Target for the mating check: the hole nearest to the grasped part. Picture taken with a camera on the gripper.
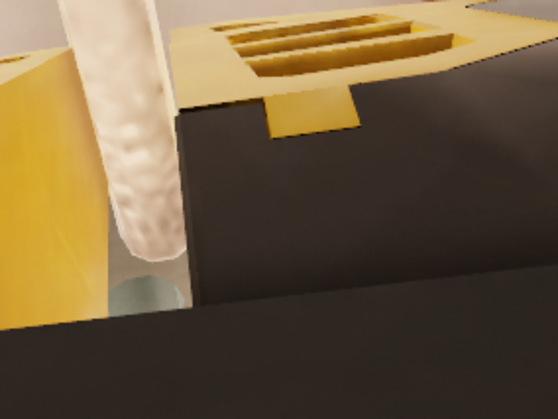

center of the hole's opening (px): (141, 307)
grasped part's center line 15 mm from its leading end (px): (137, 135)
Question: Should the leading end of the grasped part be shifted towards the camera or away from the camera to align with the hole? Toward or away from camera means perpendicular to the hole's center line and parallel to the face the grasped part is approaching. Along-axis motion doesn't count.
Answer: away
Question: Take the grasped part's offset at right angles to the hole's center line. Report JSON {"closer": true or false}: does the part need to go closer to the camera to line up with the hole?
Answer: {"closer": false}
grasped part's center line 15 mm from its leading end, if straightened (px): (134, 123)
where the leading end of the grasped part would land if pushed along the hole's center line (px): (179, 320)
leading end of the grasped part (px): (160, 237)
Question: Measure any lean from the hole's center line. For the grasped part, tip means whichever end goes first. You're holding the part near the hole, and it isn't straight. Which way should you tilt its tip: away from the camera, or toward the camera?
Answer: toward
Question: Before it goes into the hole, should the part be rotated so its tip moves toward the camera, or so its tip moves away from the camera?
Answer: It should be rotated so its tip moves toward the camera.
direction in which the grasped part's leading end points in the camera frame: [0.20, 0.73, 0.65]
